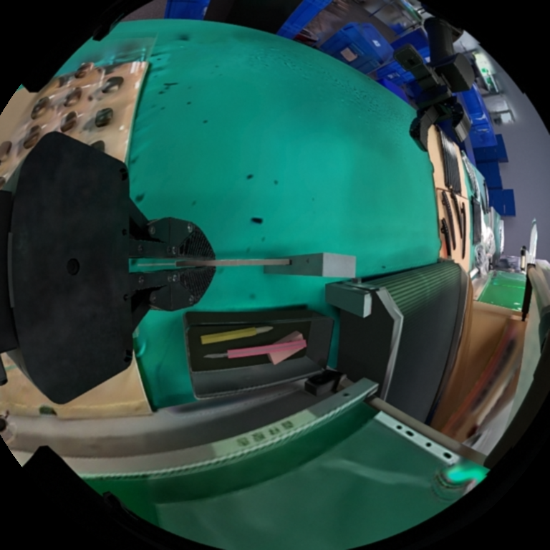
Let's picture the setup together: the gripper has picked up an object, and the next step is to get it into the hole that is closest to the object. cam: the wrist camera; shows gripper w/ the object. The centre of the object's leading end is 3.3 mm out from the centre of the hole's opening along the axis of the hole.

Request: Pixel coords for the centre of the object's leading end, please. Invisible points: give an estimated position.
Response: (286, 261)

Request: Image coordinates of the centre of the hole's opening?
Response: (287, 261)

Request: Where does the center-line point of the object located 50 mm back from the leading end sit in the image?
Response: (239, 262)

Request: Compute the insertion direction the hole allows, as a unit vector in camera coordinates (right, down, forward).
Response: [0.89, 0.03, 0.45]

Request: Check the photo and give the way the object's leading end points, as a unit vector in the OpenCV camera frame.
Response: [0.90, -0.03, 0.44]

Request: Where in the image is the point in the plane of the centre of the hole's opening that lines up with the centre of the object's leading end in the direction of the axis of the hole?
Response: (289, 262)

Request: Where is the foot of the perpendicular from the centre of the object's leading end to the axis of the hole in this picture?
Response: (285, 261)

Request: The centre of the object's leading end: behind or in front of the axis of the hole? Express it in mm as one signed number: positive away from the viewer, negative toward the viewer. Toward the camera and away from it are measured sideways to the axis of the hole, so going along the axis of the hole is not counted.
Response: -2.7

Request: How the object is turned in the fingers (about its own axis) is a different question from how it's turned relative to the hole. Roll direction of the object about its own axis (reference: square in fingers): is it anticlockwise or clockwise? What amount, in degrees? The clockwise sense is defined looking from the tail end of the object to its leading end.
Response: Can't tell exactly from this view: probably between 6.0° clockwise and 25.0° anticlockwise. I'd look again from closer, or from another side.

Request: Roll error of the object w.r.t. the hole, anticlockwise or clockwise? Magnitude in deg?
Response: Hard to tell from this view: somewhere between 10.0° clockwise and 22.0° anticlockwise. A closer look or another angle would help.
